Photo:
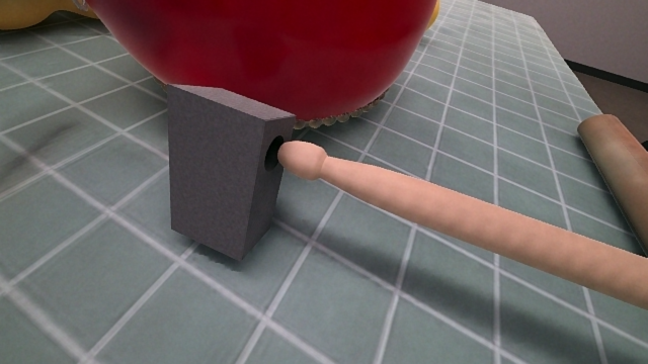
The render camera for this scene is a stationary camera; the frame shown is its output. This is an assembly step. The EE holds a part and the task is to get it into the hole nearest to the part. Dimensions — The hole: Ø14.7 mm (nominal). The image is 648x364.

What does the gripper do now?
Move the part 0.0017 m down in the image and 0.0028 m towards the camera. Then slide it straight in.

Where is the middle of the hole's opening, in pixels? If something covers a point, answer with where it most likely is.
[274, 153]

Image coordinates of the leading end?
[280, 151]

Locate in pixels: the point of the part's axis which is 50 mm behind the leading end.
[403, 196]

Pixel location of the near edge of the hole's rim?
[267, 151]

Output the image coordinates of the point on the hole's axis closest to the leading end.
[276, 154]

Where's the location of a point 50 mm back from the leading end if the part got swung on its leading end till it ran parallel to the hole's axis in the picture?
[402, 198]

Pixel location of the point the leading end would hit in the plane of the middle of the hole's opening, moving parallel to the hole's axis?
[278, 150]

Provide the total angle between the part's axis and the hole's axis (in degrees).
1 deg
